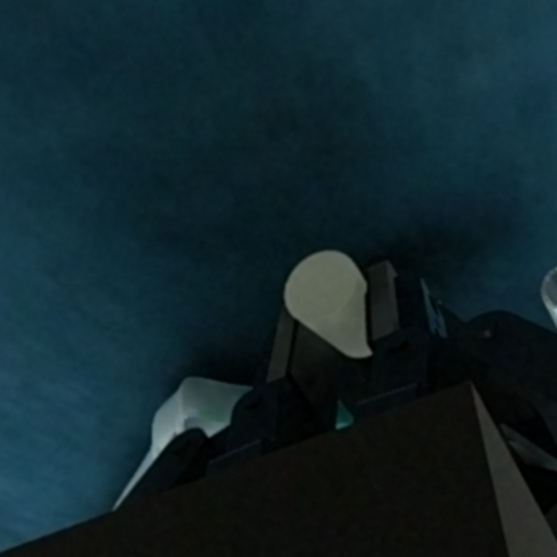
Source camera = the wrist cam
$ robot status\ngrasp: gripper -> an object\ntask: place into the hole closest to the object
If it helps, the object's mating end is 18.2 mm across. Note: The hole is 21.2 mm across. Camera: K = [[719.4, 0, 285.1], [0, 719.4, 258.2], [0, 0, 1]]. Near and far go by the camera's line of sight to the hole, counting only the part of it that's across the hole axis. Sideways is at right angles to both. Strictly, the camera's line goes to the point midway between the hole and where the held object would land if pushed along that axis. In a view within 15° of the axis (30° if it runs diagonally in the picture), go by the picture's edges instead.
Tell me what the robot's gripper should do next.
Swing the object's tail end 4° away from the camera, pivoting on its leading end. Then push it straight in.
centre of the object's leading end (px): [363, 331]
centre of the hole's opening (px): [390, 357]
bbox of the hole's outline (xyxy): [356, 324, 425, 391]
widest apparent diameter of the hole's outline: 73 px
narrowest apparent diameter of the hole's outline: 60 px
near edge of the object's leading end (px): [379, 350]
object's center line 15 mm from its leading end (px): [340, 307]
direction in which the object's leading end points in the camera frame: [0.47, 0.50, 0.73]
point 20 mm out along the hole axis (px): [360, 324]
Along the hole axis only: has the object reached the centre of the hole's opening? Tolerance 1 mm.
no
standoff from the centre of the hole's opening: 17 mm
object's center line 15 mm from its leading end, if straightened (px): [338, 304]
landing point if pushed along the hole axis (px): [388, 359]
